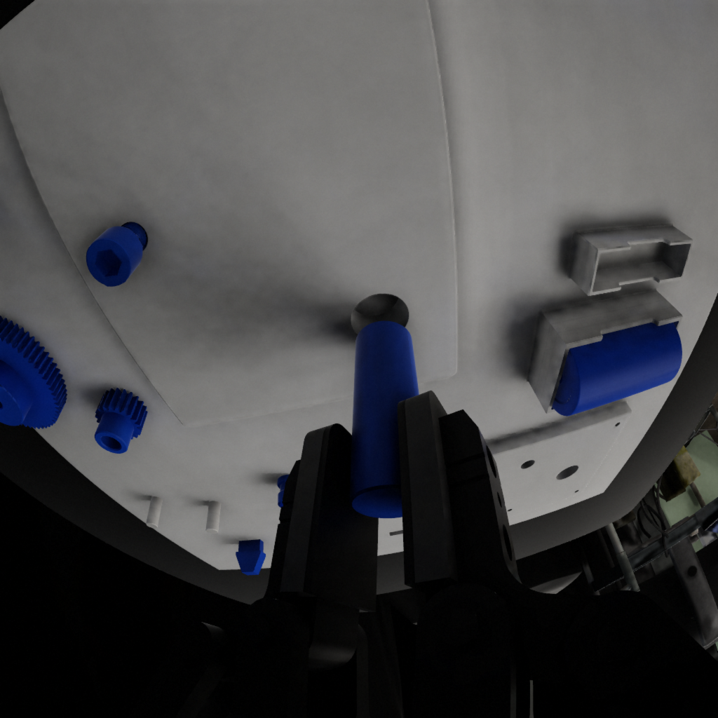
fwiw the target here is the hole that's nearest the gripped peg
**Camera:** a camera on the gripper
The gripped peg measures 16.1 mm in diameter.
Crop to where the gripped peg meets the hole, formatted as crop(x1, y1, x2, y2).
crop(210, 230, 530, 550)
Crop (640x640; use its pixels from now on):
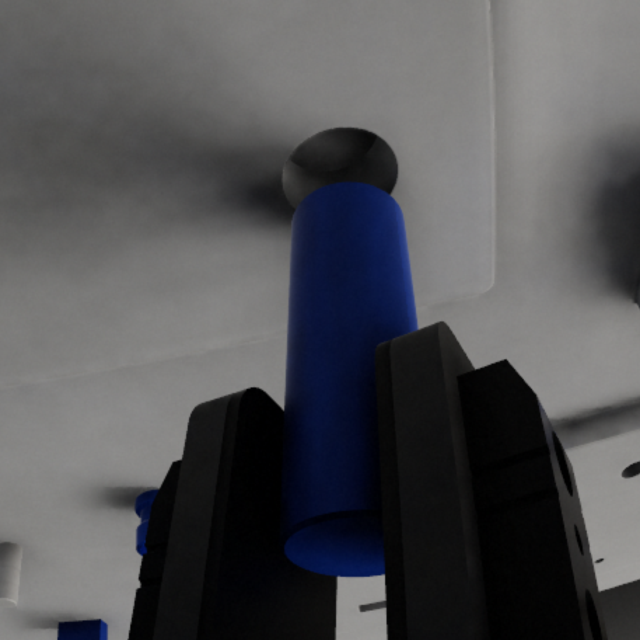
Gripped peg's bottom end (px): (347, 224)

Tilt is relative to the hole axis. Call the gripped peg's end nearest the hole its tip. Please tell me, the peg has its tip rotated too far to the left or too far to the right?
Too far to the right.

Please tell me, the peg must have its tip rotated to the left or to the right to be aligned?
To the left.
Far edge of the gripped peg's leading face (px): (358, 264)
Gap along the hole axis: 5.8 mm
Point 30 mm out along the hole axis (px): (379, 329)
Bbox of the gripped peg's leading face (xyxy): [291, 179, 403, 265]
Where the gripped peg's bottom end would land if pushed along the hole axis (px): (341, 199)
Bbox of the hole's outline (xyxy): [283, 128, 397, 222]

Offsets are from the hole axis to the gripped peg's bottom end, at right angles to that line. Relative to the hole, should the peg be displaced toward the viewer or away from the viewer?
Toward the viewer

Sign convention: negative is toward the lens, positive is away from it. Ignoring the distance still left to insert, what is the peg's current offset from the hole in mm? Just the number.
4.1
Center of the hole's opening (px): (340, 177)
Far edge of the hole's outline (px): (351, 220)
